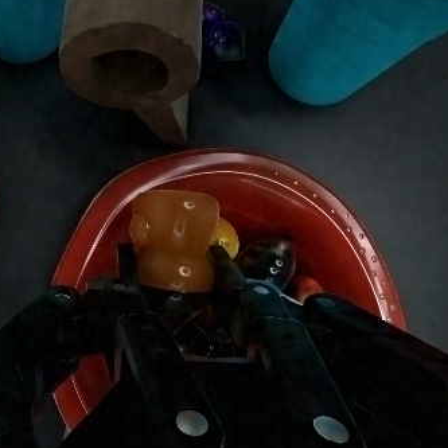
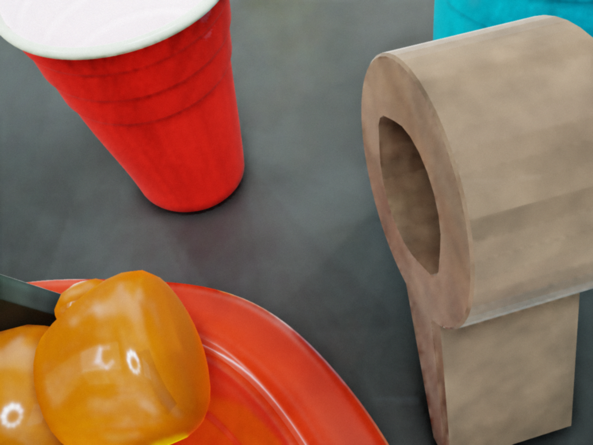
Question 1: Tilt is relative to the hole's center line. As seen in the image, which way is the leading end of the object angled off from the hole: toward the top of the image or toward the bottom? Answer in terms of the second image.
top
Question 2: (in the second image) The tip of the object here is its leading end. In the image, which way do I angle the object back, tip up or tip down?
Tip down
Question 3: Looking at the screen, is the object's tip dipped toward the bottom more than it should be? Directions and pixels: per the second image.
No
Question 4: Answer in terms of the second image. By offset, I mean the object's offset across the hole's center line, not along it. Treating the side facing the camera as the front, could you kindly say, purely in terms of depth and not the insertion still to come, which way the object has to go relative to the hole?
Toward the back
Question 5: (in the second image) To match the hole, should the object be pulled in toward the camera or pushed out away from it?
Pushed out
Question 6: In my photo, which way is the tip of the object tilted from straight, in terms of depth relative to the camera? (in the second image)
Toward the camera
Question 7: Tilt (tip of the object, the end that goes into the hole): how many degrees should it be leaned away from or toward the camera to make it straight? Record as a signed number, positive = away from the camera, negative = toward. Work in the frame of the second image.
9°
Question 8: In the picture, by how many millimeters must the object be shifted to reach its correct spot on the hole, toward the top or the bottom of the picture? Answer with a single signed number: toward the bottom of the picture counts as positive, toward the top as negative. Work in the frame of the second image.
-17.9 mm
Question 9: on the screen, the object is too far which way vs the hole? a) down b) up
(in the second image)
a
